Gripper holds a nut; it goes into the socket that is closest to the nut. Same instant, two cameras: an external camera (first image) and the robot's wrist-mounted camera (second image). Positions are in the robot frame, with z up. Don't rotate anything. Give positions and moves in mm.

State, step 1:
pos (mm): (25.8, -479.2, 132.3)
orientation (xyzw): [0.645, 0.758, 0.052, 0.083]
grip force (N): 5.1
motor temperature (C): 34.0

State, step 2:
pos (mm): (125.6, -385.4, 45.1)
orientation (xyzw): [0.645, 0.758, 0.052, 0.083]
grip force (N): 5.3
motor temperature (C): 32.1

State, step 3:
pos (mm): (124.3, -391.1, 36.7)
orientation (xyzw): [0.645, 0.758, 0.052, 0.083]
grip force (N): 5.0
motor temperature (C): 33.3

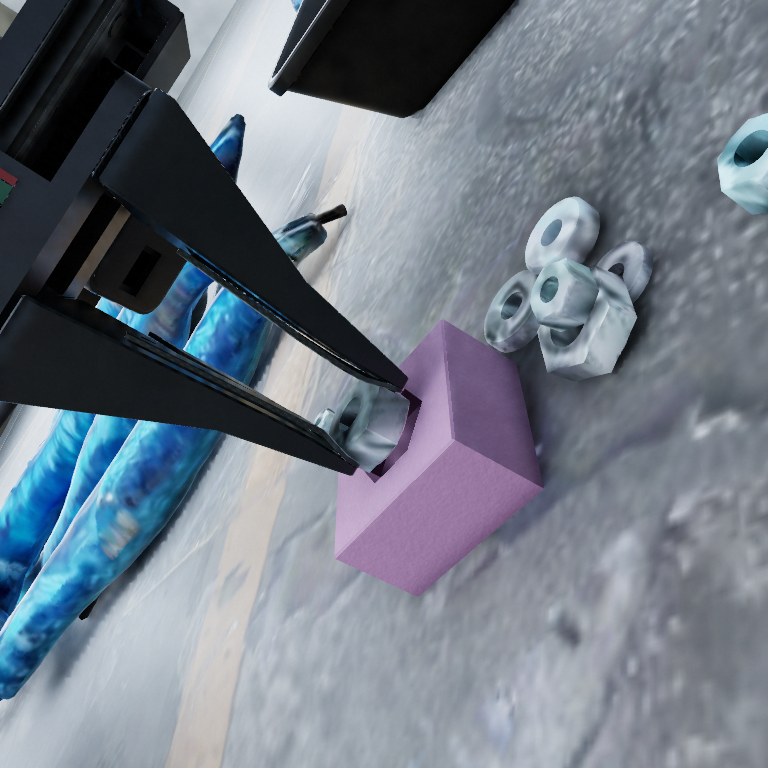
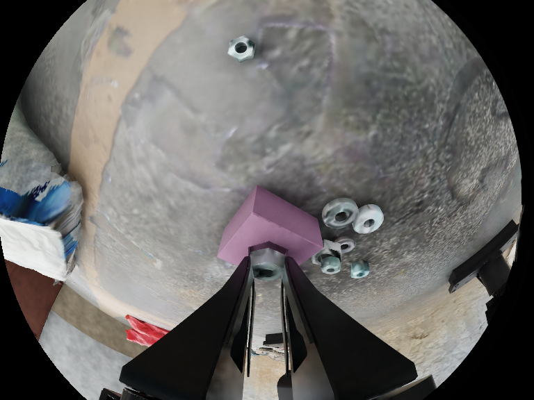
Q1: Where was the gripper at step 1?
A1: (25.8, -479.2, 132.3)

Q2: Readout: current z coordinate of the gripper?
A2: 36.7 mm

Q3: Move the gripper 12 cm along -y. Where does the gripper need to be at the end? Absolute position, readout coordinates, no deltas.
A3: (124.3, -511.1, 36.7)

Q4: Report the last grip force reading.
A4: 5.0 N
